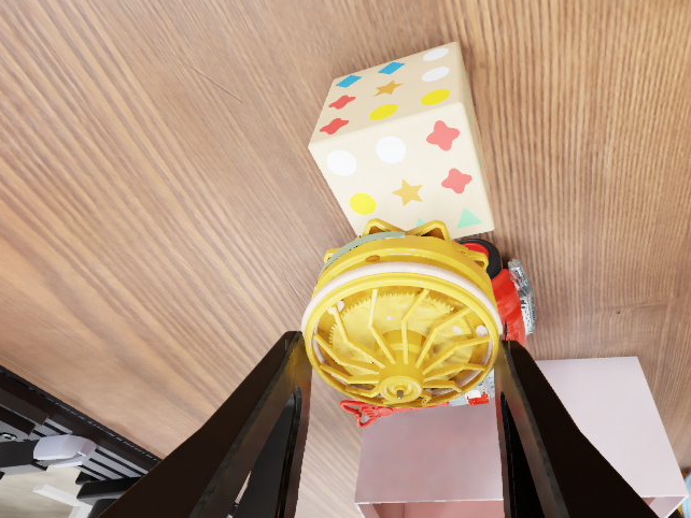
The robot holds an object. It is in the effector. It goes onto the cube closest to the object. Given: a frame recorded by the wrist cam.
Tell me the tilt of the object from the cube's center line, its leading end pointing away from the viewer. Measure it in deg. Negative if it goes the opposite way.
6
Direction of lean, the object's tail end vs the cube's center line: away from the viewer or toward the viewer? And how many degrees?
toward, 6°
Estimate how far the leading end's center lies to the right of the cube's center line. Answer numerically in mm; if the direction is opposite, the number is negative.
1.2
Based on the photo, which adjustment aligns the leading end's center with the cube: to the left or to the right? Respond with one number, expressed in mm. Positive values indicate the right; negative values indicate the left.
-1.2
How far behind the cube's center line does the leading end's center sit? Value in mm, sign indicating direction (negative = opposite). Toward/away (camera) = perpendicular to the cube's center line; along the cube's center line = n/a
8.2
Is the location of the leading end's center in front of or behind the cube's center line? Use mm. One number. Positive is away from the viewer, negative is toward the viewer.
8.2
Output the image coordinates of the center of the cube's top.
(409, 193)
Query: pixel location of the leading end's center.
(406, 287)
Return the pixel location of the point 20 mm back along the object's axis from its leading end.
(403, 338)
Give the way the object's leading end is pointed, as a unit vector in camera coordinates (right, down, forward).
[-0.01, -0.65, 0.76]
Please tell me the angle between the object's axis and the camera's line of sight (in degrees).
41°
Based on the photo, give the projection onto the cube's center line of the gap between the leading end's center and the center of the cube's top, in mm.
35.4 mm
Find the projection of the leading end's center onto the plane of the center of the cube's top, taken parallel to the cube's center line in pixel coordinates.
(411, 213)
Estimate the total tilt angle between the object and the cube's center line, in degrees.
6°
